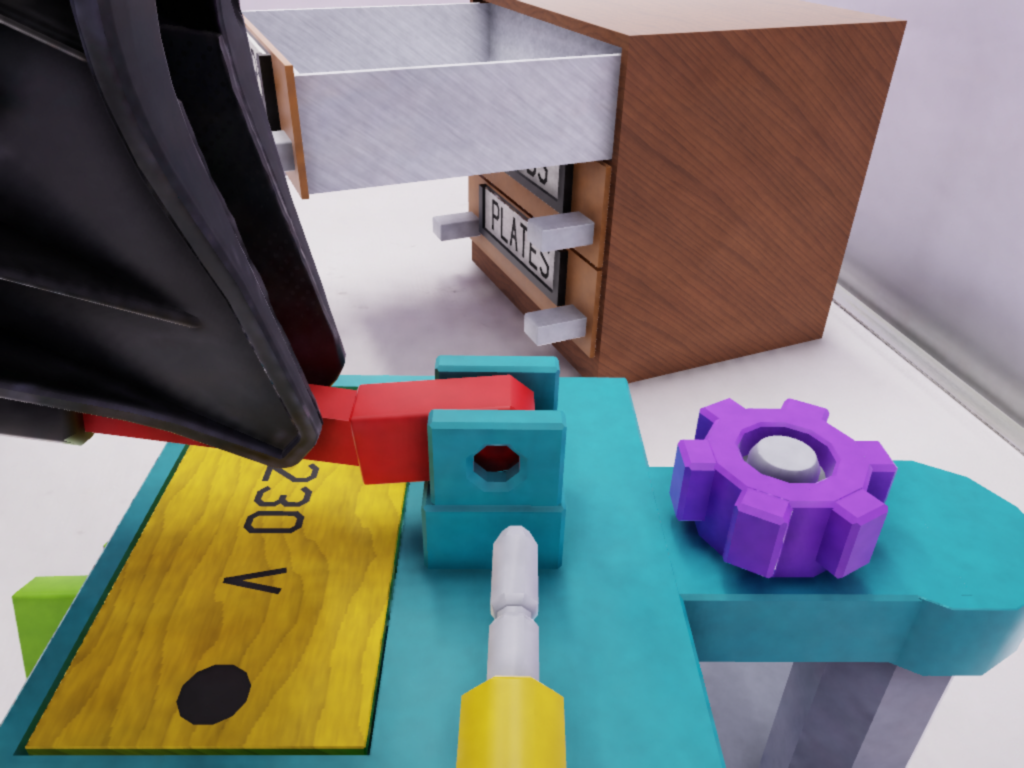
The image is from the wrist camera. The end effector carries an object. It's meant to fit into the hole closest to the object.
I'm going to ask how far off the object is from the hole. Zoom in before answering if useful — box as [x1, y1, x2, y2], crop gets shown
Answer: [300, 320, 660, 680]
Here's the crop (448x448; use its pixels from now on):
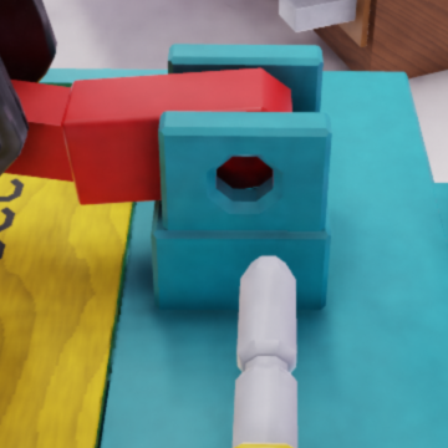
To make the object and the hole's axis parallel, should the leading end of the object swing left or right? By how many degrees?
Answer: Left, 1°
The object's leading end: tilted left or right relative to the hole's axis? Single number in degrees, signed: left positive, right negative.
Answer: -1
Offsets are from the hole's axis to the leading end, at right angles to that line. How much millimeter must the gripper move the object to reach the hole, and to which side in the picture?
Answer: 4 mm to the left
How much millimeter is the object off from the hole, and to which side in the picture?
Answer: 4 mm to the right
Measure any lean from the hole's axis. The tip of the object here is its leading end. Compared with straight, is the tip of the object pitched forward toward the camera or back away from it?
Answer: The tip is pitched forward toward the camera.
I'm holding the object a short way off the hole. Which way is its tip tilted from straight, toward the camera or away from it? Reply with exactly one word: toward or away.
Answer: toward
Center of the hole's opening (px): (245, 184)
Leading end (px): (268, 266)
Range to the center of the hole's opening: 16.3 cm
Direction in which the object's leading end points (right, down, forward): [0.02, -0.59, 0.80]
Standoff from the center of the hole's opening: 2.0 cm
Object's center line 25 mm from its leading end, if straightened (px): (269, 405)
